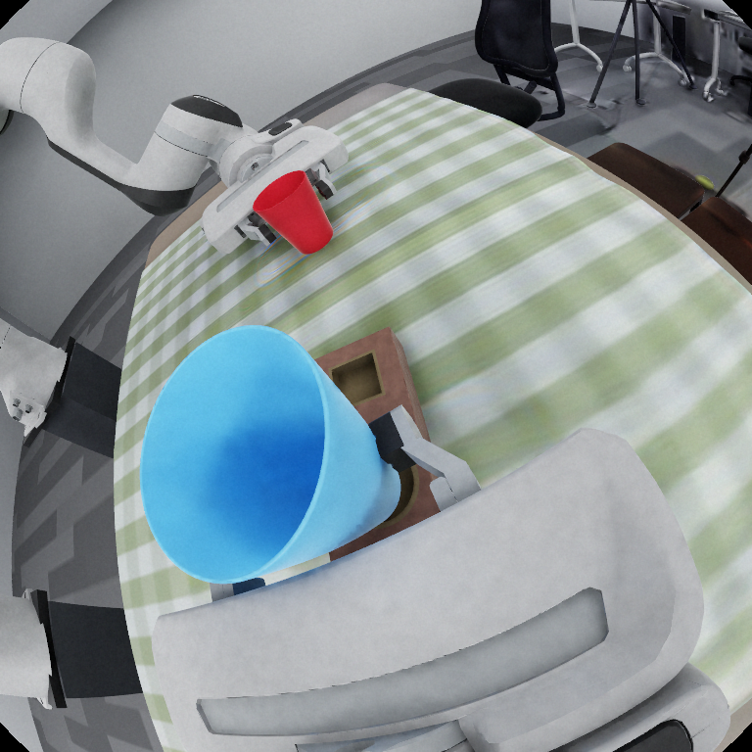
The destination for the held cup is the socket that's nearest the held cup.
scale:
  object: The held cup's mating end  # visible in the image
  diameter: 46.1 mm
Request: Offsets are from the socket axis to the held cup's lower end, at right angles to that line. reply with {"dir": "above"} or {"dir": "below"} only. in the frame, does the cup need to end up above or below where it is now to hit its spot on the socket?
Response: {"dir": "above"}
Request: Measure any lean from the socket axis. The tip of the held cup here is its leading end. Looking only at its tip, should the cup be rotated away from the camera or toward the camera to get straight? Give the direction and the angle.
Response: Toward the camera, 4°
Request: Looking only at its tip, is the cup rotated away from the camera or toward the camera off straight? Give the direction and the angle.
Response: Away from the camera, 4°
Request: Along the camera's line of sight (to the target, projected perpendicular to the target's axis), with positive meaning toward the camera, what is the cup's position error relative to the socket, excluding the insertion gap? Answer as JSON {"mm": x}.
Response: {"mm": 3.3}
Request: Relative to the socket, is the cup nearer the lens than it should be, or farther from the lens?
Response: Nearer
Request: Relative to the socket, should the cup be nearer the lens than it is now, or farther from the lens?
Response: Farther
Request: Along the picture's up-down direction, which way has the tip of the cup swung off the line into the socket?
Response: Upward
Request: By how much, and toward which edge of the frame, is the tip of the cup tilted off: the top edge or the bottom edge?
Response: 3° toward the top edge
